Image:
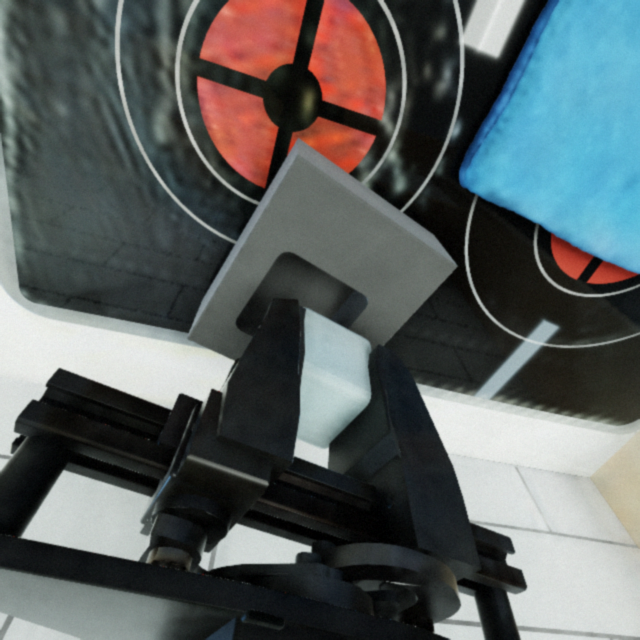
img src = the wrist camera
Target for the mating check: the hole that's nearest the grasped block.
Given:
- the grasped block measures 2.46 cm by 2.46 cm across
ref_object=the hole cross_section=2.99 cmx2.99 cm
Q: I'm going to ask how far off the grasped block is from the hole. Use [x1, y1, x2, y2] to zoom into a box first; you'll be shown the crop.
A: [150, 180, 440, 470]
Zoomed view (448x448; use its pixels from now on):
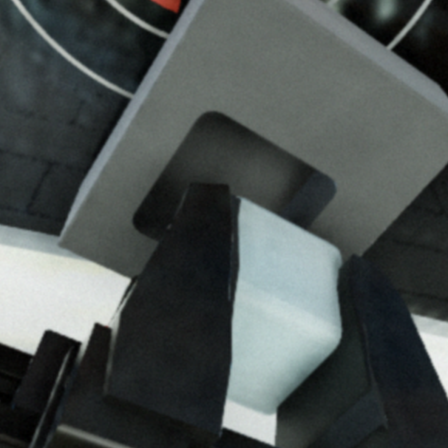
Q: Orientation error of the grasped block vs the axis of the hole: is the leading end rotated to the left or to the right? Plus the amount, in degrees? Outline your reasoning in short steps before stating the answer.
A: Leading end at (256, 260)
20 mm back along its center line: (250, 338)
If it were straight, that would be at (260, 334)
The difference has a component of 9.9 px to the left
At about 6.05 px/mm, that's 9.9 / 6.05 = 1.6 mm
Its rear end leans asin(1.6 / 20) = 5° that way, so its leading end points to the right
=> right, 5 degrees
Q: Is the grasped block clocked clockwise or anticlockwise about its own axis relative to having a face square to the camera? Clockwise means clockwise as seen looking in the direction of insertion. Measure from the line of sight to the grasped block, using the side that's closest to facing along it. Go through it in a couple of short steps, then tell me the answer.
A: Across its leading end, its midline runs from (201, 232) to (308, 285)
Square to the camera, that would run from (193, 255) to (318, 264)
So it's rolled about 28° clockwise
=> clockwise
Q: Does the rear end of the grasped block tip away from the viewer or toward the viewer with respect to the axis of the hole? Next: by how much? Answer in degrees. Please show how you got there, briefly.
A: Leading end at (256, 260)
20 mm back along its center line: (250, 338)
If it were straight, that would be at (260, 334)
The difference has a component of 4.4 px away from the viewer
At about 4.37 px/mm, that's 4.4 / 4.37 = 1.0 mm
Its rear end leans asin(1.0 / 20) = 3° that way, so its leading end points toward the viewer
=> away, 3 degrees
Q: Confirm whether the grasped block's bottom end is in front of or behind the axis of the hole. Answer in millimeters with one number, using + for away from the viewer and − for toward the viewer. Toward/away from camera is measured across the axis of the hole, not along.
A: +9.6
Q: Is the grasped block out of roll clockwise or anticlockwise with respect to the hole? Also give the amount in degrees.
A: anticlockwise, 2 degrees
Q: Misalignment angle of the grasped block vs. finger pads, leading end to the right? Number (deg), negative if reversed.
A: 0
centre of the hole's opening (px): (233, 206)
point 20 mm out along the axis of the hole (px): (234, 272)
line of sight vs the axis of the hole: 33 degrees
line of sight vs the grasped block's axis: 41 degrees
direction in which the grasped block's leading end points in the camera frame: [0.04, -0.59, 0.80]
